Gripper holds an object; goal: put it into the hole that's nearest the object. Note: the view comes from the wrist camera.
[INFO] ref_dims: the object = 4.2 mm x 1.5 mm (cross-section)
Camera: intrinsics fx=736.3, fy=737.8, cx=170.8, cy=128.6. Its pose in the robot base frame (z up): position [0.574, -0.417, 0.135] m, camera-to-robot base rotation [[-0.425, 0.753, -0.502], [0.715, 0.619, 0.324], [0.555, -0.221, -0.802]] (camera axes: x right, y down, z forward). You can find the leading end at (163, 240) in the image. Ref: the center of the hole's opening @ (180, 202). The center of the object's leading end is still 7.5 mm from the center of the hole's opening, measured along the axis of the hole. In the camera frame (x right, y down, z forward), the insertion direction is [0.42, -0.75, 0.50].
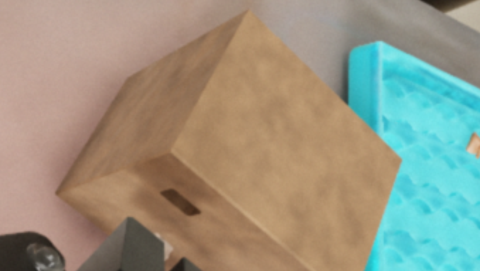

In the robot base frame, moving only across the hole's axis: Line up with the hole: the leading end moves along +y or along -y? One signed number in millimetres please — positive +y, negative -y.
0

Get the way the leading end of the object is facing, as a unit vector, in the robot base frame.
[-1.00, 0.08, 0.03]

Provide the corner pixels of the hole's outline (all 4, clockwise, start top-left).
(158, 192), (172, 188), (202, 213), (188, 216)

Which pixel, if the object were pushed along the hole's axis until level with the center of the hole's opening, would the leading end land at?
(182, 203)

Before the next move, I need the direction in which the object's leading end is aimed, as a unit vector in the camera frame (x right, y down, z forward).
[0.50, -0.70, 0.50]
